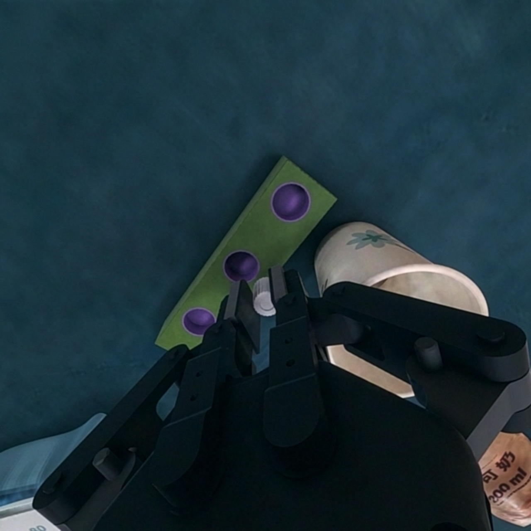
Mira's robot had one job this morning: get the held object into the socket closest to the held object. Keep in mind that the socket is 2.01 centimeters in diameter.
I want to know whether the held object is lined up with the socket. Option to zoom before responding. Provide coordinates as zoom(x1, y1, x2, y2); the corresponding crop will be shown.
zoom(190, 200, 320, 330)
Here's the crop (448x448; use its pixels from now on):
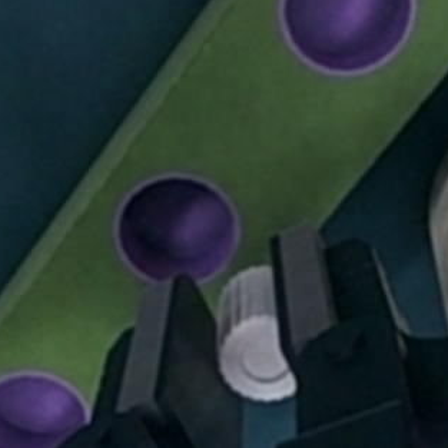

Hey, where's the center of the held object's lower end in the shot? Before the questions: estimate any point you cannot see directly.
(264, 307)

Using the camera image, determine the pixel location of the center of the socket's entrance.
(177, 232)

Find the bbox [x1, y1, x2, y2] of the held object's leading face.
[217, 264, 311, 350]

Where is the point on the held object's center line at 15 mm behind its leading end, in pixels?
(266, 350)

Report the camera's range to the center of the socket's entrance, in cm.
18.3 cm

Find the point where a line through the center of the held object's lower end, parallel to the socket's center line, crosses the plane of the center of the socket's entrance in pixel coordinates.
(260, 260)

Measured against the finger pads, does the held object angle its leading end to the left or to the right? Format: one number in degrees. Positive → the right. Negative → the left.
-0.7

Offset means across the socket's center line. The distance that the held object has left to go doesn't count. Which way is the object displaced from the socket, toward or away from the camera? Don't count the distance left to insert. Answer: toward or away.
away

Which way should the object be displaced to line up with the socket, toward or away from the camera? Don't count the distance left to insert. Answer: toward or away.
toward

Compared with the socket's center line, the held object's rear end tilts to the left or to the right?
Left

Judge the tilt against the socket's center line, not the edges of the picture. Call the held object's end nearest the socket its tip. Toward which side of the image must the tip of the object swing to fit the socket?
Left

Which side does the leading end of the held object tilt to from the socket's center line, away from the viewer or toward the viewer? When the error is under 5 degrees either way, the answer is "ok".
ok
